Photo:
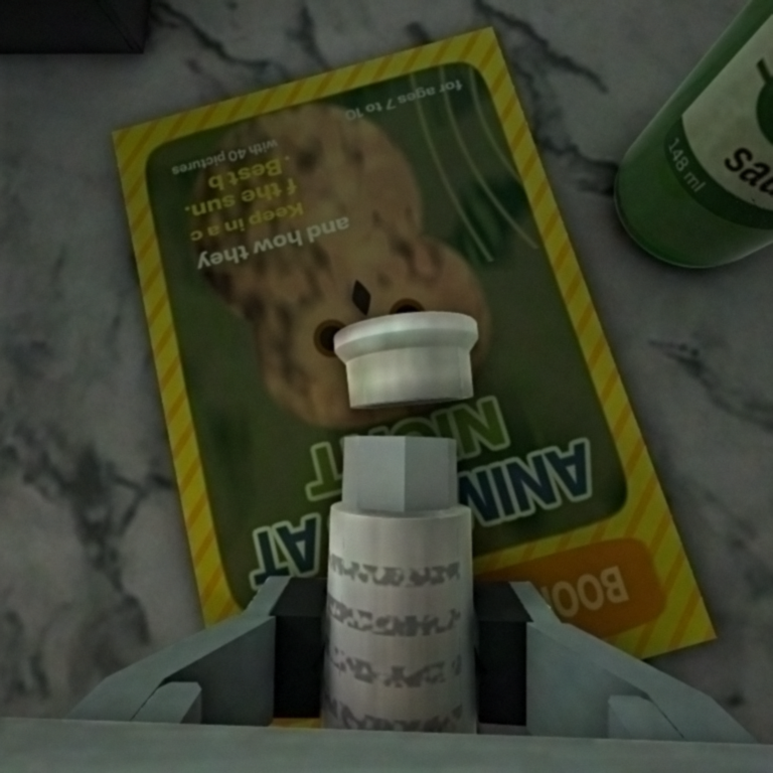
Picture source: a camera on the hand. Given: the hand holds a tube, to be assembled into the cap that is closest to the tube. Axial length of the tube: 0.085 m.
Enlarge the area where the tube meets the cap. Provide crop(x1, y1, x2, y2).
crop(190, 290, 660, 760)
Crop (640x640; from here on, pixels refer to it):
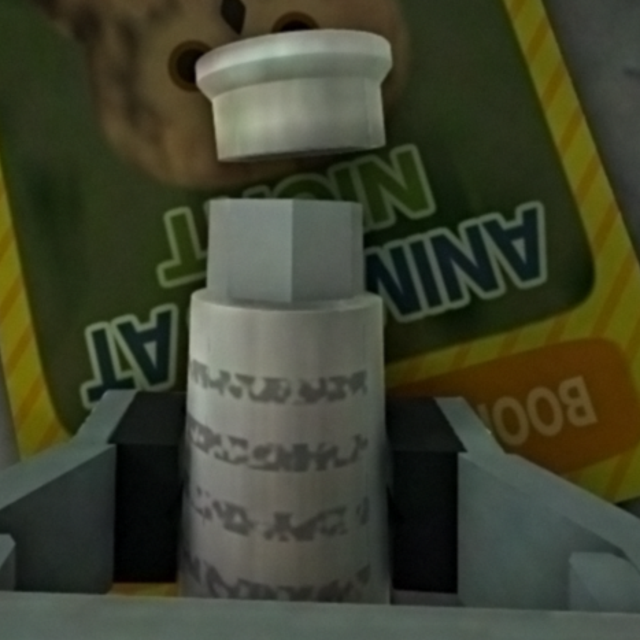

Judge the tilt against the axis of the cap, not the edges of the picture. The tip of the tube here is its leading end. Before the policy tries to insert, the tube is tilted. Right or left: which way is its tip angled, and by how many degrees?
Right, 5.9 degrees

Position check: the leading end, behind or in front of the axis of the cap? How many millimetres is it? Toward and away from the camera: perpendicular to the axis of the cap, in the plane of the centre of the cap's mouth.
Unclear from this view: probably between 13 mm in front and 9 mm behind. I'd look again from closer, or from another side.

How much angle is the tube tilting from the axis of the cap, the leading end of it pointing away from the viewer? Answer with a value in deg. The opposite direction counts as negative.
5.3

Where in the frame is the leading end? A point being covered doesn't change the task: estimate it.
(286, 201)

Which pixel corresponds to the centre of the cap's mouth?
(301, 154)

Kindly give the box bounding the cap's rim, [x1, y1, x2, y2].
[229, 146, 374, 161]

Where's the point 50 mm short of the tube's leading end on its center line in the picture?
(283, 563)

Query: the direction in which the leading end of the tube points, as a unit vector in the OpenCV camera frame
[0.02, -0.98, 0.18]

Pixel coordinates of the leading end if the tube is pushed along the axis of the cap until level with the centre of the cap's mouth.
(281, 153)

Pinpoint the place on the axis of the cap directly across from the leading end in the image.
(305, 197)
